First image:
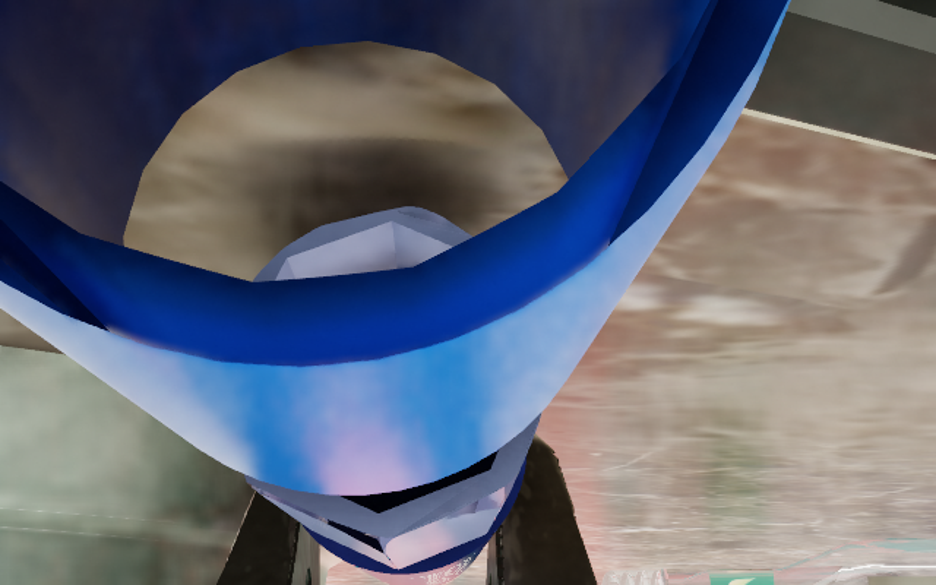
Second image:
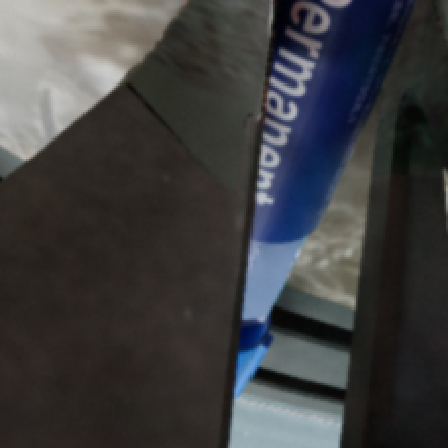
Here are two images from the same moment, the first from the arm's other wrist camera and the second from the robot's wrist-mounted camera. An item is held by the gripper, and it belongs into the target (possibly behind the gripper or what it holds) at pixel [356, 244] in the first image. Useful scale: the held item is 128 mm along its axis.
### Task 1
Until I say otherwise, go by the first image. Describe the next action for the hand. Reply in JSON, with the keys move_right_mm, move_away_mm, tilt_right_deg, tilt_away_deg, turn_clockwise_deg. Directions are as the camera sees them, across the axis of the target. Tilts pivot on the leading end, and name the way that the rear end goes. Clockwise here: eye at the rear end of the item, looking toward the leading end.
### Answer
{"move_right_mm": -0.4, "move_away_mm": 2.4, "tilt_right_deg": -1, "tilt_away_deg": 1, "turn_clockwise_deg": 0}
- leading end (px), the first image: (383, 361)
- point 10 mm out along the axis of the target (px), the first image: (366, 308)
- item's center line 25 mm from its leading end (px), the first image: (400, 439)
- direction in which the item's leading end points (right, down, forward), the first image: [0.03, -0.30, -0.95]
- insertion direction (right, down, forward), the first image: [0.05, -0.28, -0.96]
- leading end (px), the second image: (228, 288)
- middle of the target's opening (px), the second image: (220, 312)
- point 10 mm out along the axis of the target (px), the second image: (231, 286)
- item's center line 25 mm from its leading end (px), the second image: (260, 207)
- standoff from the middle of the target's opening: 12.1 mm
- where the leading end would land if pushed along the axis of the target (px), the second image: (214, 320)
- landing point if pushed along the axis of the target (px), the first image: (374, 297)
